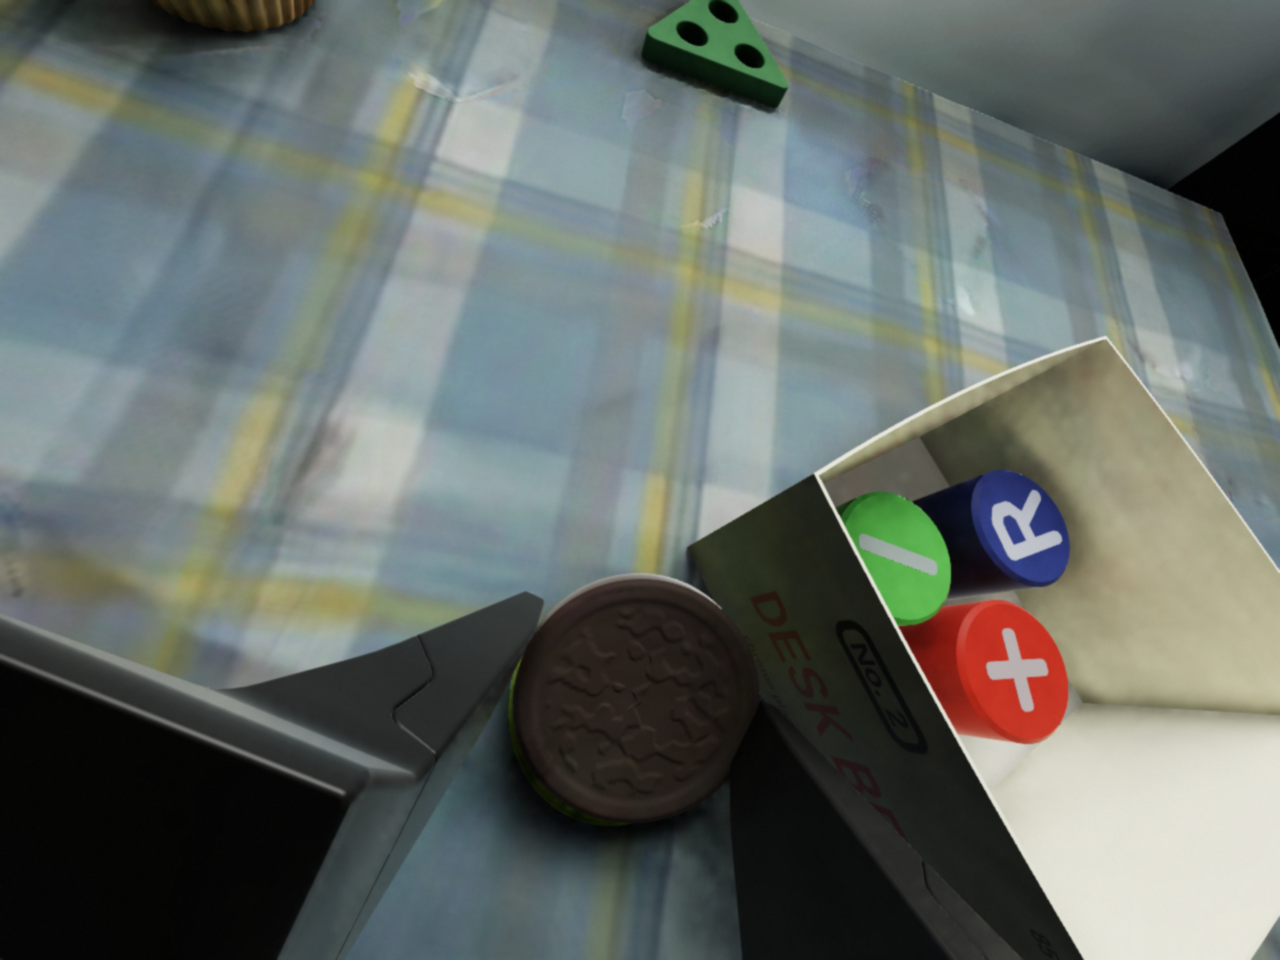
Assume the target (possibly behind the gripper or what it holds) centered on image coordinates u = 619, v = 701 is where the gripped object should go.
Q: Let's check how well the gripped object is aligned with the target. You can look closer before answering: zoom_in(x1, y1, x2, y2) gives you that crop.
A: zoom_in(320, 520, 760, 960)
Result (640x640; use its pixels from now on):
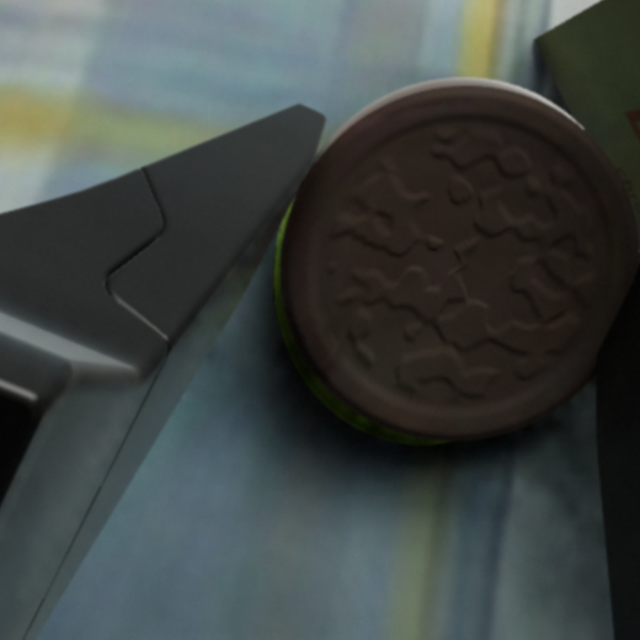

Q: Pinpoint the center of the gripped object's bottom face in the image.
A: (459, 244)

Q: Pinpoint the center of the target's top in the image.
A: (435, 263)

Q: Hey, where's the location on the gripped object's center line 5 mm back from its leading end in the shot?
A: (463, 261)

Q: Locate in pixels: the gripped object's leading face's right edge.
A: (625, 254)

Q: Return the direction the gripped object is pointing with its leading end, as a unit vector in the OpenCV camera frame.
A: [-0.10, -0.04, 0.99]

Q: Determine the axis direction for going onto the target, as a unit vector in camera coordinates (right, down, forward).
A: [-0.27, 0.32, 0.91]

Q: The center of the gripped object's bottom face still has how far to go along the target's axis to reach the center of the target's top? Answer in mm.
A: Hard to tell when looking along the axis: roughly 7 to 20 mm. A side view would settle it.

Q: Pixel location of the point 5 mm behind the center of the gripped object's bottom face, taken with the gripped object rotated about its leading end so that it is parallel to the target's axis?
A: (470, 246)

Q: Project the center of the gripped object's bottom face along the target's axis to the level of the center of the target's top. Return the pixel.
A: (439, 241)

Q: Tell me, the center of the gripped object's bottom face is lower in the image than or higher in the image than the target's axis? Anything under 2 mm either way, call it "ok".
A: Higher

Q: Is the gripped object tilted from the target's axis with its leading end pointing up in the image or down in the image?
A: Up

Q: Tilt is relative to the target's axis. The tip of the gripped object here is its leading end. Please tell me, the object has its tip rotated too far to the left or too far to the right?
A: Too far to the right.

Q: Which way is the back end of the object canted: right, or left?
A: It's canted left.
